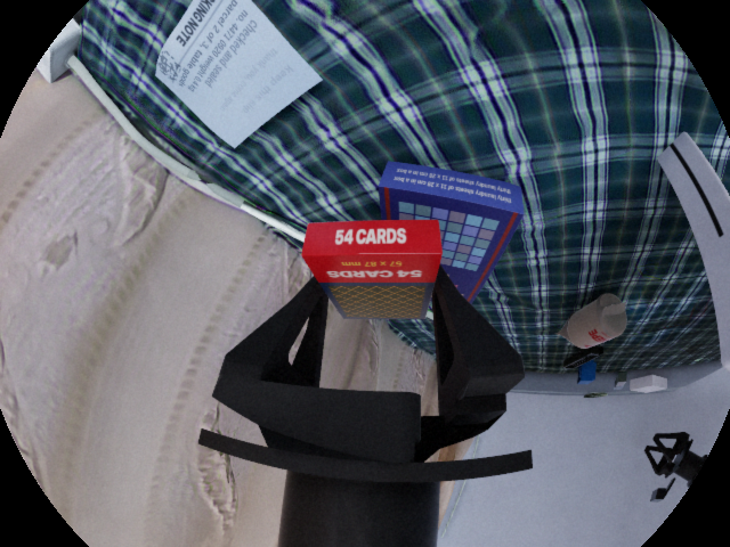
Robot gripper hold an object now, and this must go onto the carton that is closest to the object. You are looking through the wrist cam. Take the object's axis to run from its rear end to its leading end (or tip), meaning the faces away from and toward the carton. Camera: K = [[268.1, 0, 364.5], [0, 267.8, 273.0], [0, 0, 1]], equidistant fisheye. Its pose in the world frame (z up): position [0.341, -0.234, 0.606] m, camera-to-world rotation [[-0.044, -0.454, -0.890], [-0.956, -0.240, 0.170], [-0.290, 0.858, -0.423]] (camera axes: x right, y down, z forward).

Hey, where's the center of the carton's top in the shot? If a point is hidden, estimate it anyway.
(437,265)

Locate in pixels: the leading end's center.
(379,267)

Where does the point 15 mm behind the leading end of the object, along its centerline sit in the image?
(378,291)

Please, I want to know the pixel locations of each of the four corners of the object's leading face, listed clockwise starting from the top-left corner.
(307,222), (439,218), (424,296), (344,295)

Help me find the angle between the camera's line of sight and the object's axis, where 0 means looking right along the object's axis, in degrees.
62°

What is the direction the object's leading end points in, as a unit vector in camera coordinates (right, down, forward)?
[0.05, -0.90, 0.44]

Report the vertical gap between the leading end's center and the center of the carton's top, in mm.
12.5 mm

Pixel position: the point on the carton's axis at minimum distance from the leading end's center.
(433,283)

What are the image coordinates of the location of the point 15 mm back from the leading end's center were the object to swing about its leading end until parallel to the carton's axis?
(372,290)

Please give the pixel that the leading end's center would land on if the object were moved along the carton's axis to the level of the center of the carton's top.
(385,249)

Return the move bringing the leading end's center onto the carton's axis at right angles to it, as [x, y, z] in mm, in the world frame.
[-3.1, -32.8, 0.0]

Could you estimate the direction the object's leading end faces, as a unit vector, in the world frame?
[0.01, 0.24, -0.97]

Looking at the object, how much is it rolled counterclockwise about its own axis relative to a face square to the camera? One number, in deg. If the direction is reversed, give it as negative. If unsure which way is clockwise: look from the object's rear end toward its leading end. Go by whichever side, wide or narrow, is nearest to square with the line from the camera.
5

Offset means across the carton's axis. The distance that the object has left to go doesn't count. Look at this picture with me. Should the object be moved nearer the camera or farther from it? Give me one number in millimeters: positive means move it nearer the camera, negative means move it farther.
-2.5 mm

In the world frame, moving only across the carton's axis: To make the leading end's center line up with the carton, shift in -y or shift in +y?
-y
